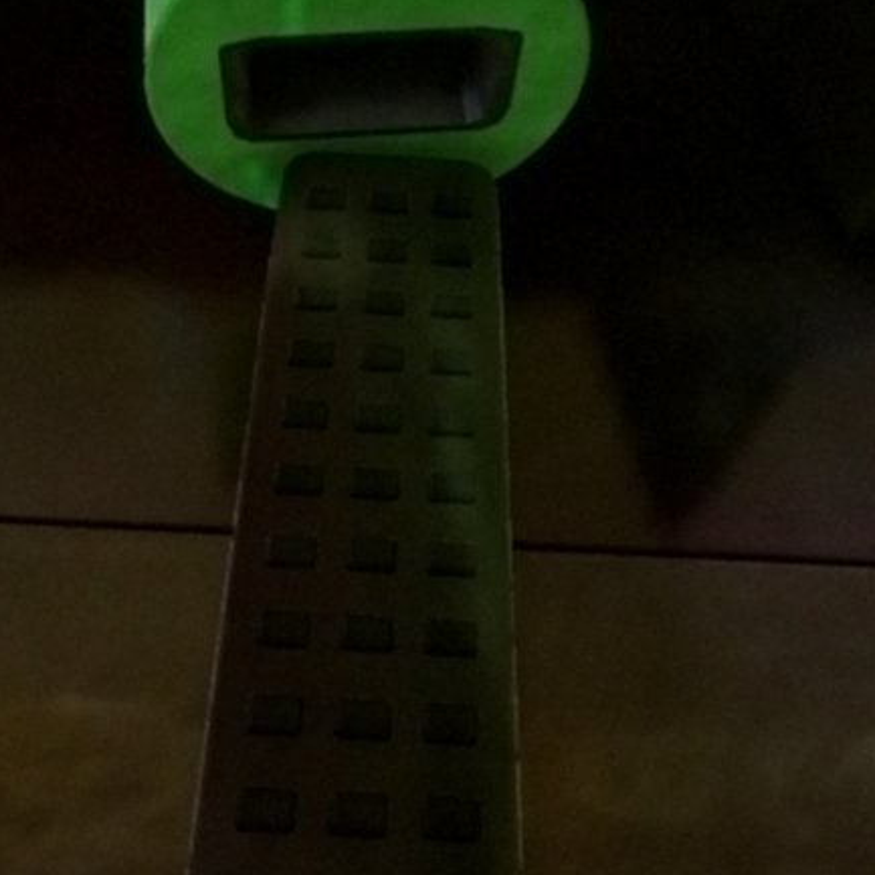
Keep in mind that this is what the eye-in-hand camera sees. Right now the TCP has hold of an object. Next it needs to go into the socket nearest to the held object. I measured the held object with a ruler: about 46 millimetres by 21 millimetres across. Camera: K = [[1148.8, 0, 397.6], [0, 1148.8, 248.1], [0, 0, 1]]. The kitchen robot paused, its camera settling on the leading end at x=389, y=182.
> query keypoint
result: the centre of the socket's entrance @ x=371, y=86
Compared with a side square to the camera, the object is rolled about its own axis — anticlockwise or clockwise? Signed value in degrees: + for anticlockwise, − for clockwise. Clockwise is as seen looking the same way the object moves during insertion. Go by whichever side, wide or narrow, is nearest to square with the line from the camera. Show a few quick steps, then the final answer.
Across its leading end, its midline runs from x=300, y=177 to x=477, y=187
Square to the camera, that would run from x=300, y=178 to x=477, y=187
So it's rolled about 1° clockwise
Answer: -1
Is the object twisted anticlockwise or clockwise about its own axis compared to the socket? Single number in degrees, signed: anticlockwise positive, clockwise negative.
-1
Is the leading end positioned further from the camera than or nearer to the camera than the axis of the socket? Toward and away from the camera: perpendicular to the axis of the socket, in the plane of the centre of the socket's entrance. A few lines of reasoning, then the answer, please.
Leading end at x=389, y=182, socket at x=371, y=86
Gap along the axis ≈ 4.7 mm
Pushed straight in, it lands at x=386, y=165
Its miss has a component of 80.5 px further from the camera
Scale that way ≈ 3.05 px/mm
Offset = 80.5 / 3.05 = 26.4 mm
Answer: Further
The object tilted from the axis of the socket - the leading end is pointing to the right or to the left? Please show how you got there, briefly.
Leading end at x=389, y=182
50 mm back along its center line: x=379, y=369
If it were straight, that would be at x=417, y=382
The difference has a component of 35.1 px to the left
At about 5.14 px/mm, that's 35.1 / 5.14 = 6.8 mm
Its rear end leans asin(6.8 / 50) = 8° that way, so its leading end points to the right
Answer: Right
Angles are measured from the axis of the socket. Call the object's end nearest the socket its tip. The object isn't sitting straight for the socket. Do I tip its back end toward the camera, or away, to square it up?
Away
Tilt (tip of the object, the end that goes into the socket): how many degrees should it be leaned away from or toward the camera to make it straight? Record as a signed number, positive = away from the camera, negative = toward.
-7°
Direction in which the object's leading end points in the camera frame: [0.03, -0.76, 0.65]
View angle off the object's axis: 46 degrees
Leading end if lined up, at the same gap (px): x=373, y=103
